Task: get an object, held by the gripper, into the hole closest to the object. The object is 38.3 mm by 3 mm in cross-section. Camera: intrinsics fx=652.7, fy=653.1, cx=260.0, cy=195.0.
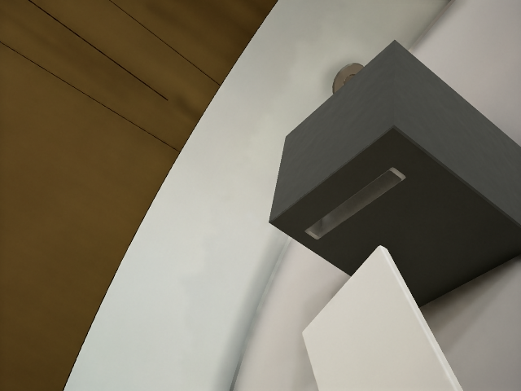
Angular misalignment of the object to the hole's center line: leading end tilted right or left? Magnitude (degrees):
18° left

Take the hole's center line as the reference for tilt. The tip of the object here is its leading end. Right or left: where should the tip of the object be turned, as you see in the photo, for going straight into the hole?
right

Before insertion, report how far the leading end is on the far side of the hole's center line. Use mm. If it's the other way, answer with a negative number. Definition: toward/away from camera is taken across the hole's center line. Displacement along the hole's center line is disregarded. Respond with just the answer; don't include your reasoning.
-2.5

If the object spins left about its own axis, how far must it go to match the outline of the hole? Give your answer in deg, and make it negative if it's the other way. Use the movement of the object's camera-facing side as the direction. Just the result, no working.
-2

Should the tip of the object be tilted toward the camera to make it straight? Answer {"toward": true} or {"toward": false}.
{"toward": true}

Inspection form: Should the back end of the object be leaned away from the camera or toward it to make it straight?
The back end should be leaned 13° away from the camera.
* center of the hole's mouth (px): (352, 205)
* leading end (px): (342, 290)
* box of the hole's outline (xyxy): [307, 169, 402, 237]
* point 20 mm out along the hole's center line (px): (349, 248)
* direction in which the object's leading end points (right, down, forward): [-0.15, -0.51, 0.85]
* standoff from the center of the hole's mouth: 39.4 mm
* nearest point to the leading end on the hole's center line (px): (345, 296)
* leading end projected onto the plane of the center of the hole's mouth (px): (349, 200)
